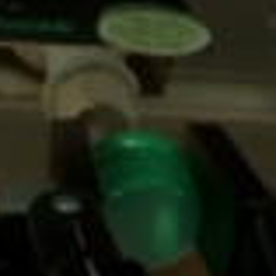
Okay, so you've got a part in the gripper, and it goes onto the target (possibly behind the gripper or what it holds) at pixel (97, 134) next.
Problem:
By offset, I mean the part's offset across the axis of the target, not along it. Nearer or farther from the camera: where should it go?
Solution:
farther

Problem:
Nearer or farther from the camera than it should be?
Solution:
nearer
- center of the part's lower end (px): [130, 174]
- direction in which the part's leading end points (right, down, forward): [-0.01, -0.55, 0.83]
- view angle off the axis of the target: 39°
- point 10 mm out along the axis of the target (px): [101, 160]
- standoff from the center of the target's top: 22 mm
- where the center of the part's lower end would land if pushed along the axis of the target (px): [116, 114]
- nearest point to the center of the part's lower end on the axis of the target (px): [108, 194]
